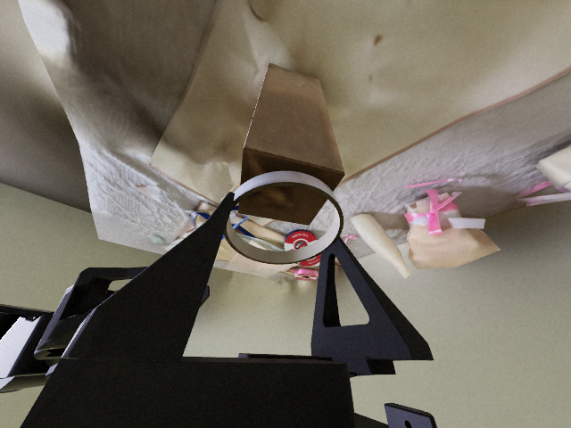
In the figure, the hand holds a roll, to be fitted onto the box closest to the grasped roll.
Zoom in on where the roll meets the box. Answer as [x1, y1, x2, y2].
[170, 80, 370, 280]
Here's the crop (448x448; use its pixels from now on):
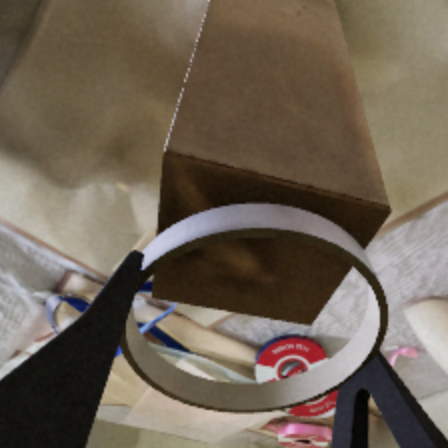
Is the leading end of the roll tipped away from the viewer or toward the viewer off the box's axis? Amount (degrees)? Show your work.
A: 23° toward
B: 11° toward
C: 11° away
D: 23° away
If it were straight, the roll would be seen about 56° from end-on
It's seen about 45° from end-on
Its tail end leans 56 - 45 = 11° toward the viewer, so its leading end points away from the viewer
Answer: C
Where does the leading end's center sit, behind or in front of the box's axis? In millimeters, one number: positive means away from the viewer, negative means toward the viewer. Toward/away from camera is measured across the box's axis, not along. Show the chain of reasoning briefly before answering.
Leading end at (252, 315), box at (254, 261)
Gap along the axis ≈ 13.2 mm
Pushed straight on, it lands at (254, 283)
Its miss has a component of 22.4 px away from the viewer
Scale that way ≈ 1.96 px/mm
Offset = 22.4 / 1.96 = 11.4 mm
Answer: 11.4
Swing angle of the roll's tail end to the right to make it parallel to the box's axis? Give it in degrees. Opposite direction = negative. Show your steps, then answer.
Leading end at (252, 315)
10 mm back along its center line: (254, 338)
If it were straight, that would be at (251, 341)
The difference has a component of 2.6 px to the right
At about 3.25 px/mm, that's 2.6 / 3.25 = 0.8 mm
Its tail end leans asin(0.8 / 10) = 5° that way, so its leading end points to the left
Answer: -5
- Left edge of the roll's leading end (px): (126, 317)
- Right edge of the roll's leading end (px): (373, 313)
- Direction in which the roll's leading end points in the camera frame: [-0.06, -0.68, 0.73]
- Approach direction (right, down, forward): [0.03, -0.80, 0.60]
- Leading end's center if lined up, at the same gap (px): (253, 293)
